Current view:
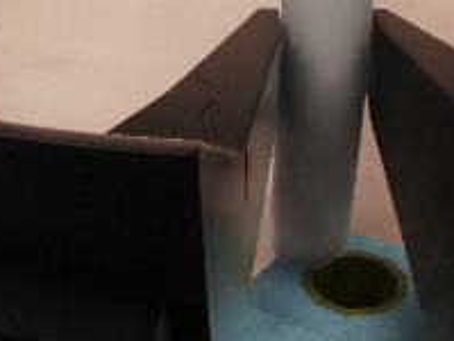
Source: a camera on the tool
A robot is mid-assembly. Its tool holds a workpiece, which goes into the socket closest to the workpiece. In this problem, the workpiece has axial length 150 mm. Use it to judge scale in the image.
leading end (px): (307,251)
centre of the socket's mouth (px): (354,281)
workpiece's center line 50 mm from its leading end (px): (326,30)
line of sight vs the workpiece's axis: 52.0 degrees

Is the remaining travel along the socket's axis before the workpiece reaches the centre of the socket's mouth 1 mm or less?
yes
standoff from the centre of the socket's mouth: 0.4 mm
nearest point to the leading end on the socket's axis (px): (355,279)
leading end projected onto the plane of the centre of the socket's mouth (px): (307,252)
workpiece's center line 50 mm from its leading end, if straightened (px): (330,30)

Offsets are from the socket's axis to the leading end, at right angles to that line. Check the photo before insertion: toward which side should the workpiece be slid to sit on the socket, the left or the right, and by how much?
The right, 10.5 mm

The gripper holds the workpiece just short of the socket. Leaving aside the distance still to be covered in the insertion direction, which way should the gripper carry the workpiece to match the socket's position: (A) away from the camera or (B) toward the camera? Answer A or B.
B
